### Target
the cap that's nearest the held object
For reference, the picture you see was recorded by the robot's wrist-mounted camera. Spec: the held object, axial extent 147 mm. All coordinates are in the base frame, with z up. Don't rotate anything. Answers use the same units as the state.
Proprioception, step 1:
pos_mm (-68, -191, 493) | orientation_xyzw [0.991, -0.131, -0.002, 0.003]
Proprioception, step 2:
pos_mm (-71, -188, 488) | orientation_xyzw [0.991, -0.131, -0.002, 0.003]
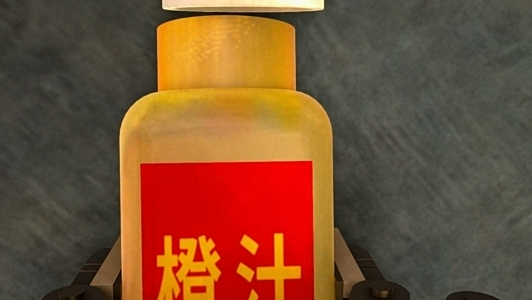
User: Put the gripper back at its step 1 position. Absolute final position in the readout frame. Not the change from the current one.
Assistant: (-68, -191, 493)
